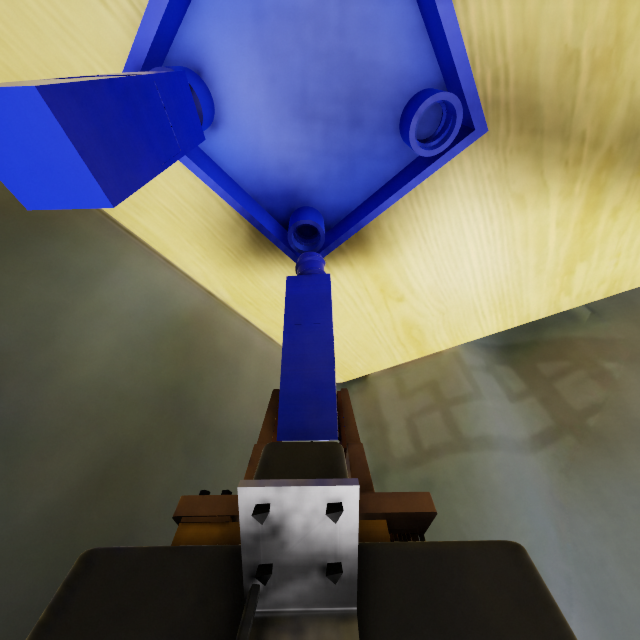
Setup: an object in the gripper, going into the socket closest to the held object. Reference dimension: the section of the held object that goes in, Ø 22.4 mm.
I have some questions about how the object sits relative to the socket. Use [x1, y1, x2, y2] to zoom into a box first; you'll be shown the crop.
[210, 220, 380, 390]
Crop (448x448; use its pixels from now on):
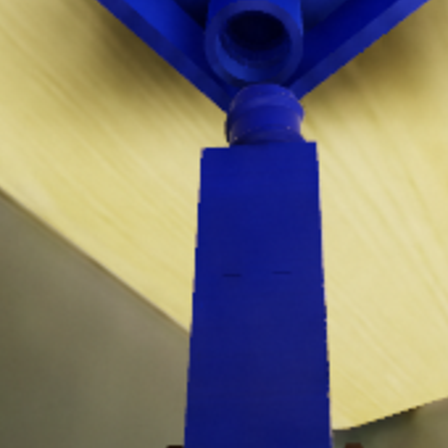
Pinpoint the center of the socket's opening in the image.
(253, 47)
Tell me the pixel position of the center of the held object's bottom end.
(266, 107)
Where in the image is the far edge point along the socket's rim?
(253, 81)
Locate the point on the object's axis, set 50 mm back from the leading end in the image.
(266, 259)
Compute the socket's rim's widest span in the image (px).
77 px
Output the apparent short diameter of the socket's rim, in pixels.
71 px
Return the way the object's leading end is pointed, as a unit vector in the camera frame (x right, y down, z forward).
[-0.02, -0.89, 0.46]
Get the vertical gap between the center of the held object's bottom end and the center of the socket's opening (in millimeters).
29.7 mm
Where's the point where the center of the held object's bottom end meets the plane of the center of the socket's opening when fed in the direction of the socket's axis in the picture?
(266, 54)
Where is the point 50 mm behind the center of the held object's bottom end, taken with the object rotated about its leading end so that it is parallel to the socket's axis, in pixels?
(265, 227)
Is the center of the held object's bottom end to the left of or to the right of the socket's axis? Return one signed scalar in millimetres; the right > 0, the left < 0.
4.1
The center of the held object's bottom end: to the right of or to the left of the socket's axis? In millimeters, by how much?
Right, 4.1 mm
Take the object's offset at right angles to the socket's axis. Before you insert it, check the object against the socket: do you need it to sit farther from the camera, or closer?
Closer
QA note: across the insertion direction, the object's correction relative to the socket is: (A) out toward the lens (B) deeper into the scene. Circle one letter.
A
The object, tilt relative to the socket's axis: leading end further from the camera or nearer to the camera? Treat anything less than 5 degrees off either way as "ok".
Nearer
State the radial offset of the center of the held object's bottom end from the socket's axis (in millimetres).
4.8 mm
